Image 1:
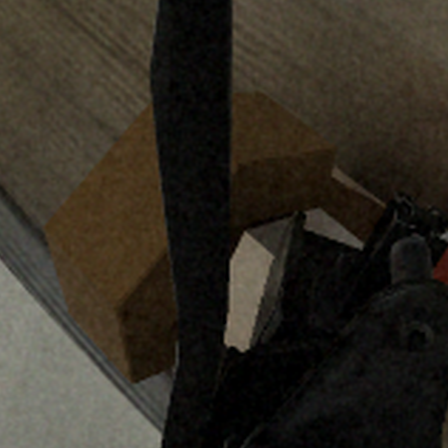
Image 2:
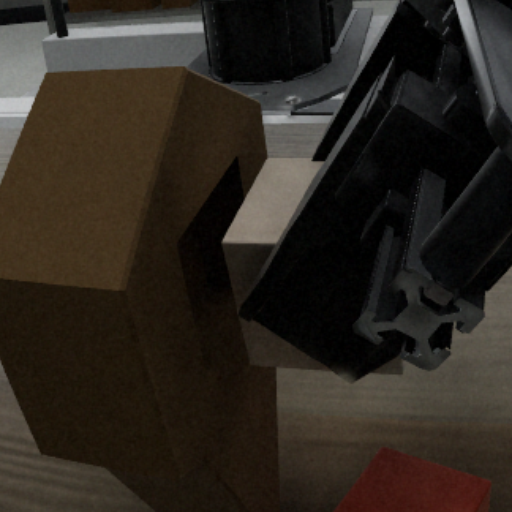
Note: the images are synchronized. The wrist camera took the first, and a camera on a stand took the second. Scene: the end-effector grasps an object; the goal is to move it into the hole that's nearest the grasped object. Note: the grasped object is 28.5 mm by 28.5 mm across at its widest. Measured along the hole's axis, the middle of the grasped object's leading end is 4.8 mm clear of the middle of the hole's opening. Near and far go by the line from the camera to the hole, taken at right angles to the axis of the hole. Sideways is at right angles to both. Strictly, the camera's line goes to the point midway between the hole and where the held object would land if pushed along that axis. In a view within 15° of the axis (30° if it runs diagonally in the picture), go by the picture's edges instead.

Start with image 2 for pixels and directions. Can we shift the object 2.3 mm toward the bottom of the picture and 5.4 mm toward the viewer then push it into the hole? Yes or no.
No. Twist the object 3.1° clockwise, as seen from its back end. Then make that move, and slide it straight in.
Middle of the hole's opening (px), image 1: [235, 269]
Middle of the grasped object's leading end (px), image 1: [261, 263]
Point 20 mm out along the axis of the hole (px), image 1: [293, 321]
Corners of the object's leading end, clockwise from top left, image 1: [244, 230], [319, 206], [275, 290], [200, 320]
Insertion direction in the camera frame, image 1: [-0.71, -0.52, 0.48]
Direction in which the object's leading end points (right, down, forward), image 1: [-0.69, -0.53, 0.49]
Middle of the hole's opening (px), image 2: [223, 270]
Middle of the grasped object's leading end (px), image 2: [258, 259]
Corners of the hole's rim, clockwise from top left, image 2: [237, 154], [259, 290], [210, 391], [176, 243]
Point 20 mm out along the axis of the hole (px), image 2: [330, 275]
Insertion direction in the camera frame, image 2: [-0.97, 0.00, 0.26]
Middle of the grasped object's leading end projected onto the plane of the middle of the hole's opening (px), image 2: [234, 258]
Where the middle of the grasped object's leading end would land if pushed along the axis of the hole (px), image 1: [247, 251]
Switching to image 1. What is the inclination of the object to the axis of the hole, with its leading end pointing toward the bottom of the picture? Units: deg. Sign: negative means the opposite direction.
-0.9
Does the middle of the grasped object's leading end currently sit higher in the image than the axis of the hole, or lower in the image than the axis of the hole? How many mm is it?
5.5 mm higher
